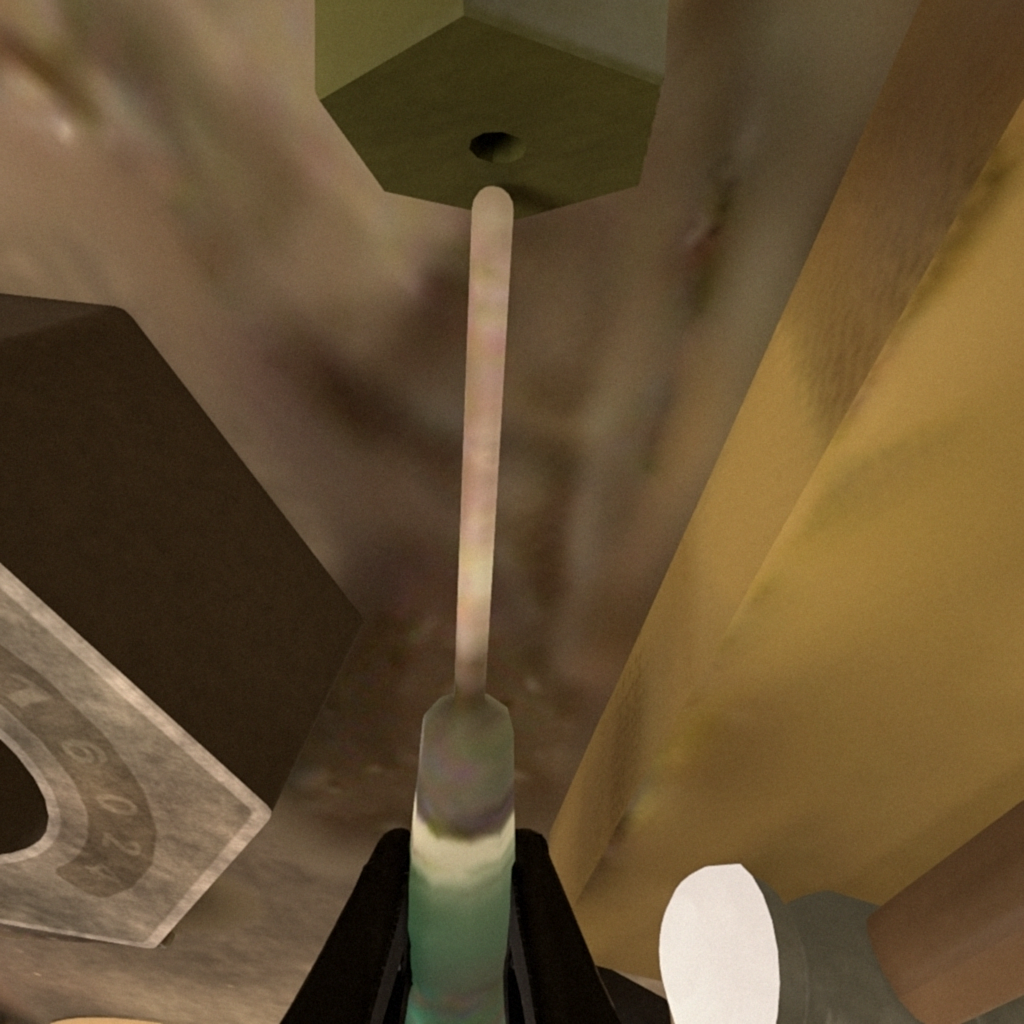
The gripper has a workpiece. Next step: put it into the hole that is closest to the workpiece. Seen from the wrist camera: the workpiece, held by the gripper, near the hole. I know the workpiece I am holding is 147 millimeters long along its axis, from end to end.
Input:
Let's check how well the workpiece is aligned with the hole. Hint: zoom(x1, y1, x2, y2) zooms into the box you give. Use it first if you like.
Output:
zoom(170, 0, 700, 530)
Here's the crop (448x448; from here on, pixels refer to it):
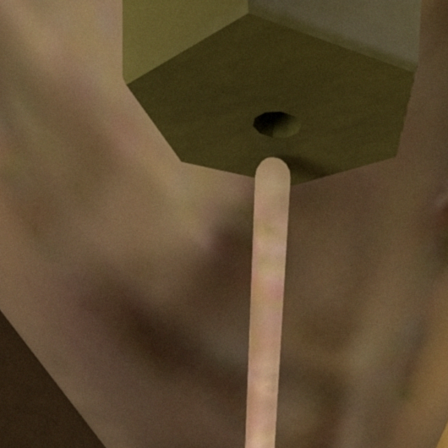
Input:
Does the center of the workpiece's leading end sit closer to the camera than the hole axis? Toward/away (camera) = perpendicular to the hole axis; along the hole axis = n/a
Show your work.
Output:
Leading end at (273, 157), hole at (276, 125)
Gap along the axis ≈ 0.5 mm
Pushed straight in, it lands at (273, 152)
Its miss has a component of 27.4 px farther from the camera
Scale that way ≈ 4.91 px/mm
Offset = 27.4 / 4.91 = 5.6 mm
So: No
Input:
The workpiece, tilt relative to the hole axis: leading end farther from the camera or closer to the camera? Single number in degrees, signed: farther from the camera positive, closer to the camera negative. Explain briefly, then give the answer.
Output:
If it were straight, the workpiece would be seen about 65° from end-on
It's seen about 79° from end-on
Its tail end leans 79 - 65 = 14° farther from the camera, so its leading end points closer to the camera
So: -14
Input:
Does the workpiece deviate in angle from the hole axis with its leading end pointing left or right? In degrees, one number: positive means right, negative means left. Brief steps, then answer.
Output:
Leading end at (273, 157)
30 mm back along its center line: (261, 414)
If it were straight, that would be at (266, 425)
The difference has a component of 6.2 px left
At about 8.0 px/mm, that's 6.2 / 8.0 = 0.8 mm
Its tail end leans asin(0.8 / 30) = 2° that way, so its leading end points right
So: 2
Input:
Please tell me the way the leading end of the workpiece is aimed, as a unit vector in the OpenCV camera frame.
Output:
[0.07, -0.94, -0.33]
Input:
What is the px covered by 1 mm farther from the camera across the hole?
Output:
5.5
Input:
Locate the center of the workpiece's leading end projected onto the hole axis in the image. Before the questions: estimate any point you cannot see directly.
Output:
(276, 130)
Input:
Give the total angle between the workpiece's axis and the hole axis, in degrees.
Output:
14
